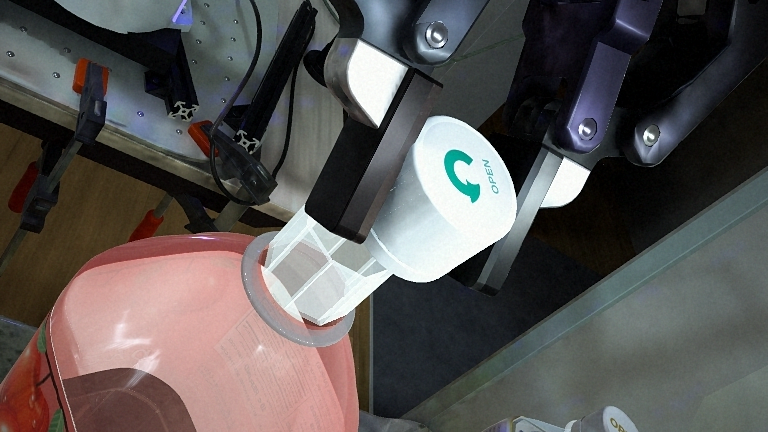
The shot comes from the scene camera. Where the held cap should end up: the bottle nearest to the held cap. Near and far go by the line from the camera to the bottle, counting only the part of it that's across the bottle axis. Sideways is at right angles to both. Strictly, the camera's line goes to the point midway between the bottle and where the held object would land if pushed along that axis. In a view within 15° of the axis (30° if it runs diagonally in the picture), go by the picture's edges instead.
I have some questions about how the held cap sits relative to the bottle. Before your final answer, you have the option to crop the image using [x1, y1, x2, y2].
[270, 140, 530, 400]
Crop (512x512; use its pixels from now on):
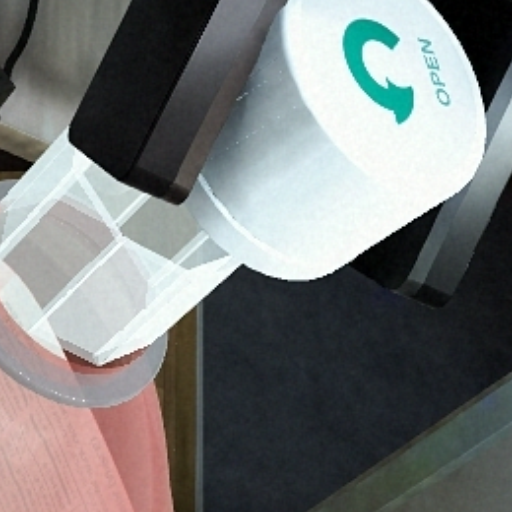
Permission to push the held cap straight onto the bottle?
Not yet. Tilt the held cap's rear end 5° toward the top of the picture and 9° away from the viewer, pivoting on its leading end. Shift the held cap 5.8 mm toward the top of the picture and 7.0 mm toward the viewer. Then push it straight on.
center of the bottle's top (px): (162, 186)
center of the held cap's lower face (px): (262, 158)
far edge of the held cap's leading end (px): (322, 102)
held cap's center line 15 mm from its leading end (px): (343, 101)
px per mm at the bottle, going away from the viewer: 5.0
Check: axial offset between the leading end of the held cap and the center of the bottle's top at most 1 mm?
no
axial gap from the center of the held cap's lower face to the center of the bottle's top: 8.5 mm
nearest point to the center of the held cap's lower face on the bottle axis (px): (205, 145)
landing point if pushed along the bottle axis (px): (220, 197)
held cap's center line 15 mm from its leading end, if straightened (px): (344, 83)
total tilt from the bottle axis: 11°
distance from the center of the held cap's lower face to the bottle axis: 9.1 mm
